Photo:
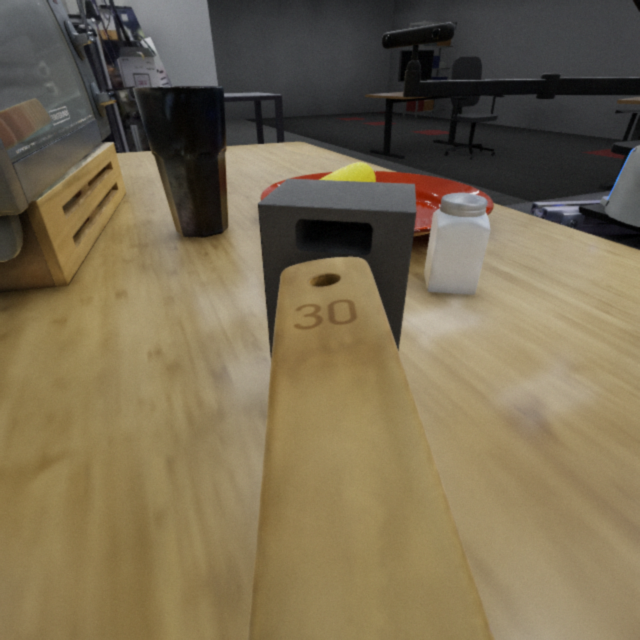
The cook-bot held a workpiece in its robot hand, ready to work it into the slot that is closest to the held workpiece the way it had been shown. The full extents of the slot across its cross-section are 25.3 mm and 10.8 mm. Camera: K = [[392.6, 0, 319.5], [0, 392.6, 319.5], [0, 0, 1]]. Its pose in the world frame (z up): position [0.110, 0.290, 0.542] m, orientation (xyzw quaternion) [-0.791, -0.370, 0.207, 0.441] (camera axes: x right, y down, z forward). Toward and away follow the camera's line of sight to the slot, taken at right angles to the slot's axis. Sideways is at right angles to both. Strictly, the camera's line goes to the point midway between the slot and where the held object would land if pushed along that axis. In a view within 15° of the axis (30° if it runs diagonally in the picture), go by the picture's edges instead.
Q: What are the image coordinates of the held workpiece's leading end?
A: (324, 271)
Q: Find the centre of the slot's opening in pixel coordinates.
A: (333, 237)
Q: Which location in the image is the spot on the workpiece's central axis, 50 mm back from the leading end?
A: (336, 379)
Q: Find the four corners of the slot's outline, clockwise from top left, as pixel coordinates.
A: (295, 218), (373, 223), (370, 255), (296, 250)
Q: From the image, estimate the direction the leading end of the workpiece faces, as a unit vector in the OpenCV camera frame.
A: [-0.03, -0.50, 0.86]
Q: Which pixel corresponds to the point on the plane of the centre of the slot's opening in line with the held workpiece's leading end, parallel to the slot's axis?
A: (334, 249)
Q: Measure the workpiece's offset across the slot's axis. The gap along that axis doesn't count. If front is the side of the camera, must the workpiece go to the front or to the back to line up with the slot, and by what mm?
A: To the front, 3.5 mm.
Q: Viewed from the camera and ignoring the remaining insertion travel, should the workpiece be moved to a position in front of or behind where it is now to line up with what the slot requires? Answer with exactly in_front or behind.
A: in_front
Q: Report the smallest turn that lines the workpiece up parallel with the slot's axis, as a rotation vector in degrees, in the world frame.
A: [1, 1, -13]
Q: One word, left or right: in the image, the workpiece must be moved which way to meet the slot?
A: left
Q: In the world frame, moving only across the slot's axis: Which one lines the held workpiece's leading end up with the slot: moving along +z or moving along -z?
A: +z
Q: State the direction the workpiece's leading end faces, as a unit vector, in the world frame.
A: [-0.79, 0.61, -0.03]
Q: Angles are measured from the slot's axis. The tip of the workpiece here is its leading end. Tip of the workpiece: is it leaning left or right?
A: Left.
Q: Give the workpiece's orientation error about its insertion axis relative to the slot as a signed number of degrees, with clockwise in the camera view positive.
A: -8°
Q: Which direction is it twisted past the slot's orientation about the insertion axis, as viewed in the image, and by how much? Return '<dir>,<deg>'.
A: counterclockwise,8
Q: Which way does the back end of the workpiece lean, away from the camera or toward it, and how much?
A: Toward the camera, 6 degrees.
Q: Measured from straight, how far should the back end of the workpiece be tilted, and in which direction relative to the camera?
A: 6°, away from the camera
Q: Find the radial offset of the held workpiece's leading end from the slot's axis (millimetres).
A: 4.0 mm
